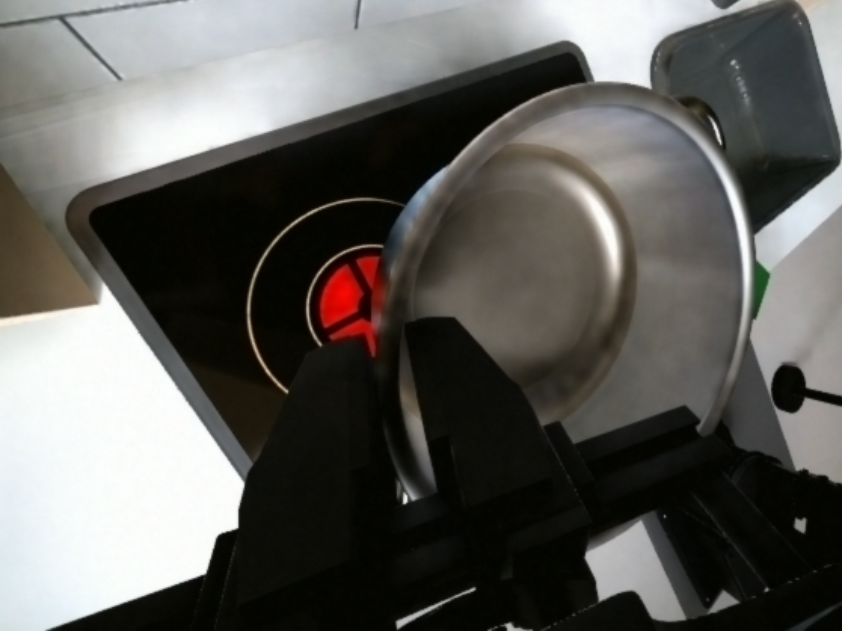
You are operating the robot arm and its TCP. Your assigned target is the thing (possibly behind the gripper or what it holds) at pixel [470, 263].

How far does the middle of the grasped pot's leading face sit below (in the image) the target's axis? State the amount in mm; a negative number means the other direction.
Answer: +14.7

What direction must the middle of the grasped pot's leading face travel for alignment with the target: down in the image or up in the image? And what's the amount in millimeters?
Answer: 14.7 mm up

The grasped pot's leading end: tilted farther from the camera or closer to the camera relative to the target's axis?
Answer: closer

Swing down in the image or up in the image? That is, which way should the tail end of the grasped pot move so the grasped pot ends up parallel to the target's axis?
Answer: up
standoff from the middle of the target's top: 62.1 mm
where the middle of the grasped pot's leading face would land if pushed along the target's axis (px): [459, 289]

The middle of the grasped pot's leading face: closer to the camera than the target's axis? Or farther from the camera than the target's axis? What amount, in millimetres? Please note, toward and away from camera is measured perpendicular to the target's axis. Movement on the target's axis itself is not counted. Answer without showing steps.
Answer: 6.5 mm closer

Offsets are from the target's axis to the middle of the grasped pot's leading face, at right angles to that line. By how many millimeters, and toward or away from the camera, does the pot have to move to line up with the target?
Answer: 6.5 mm away from the camera.
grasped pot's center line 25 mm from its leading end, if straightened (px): [551, 298]
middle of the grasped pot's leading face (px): [514, 295]
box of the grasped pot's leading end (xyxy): [390, 167, 606, 412]
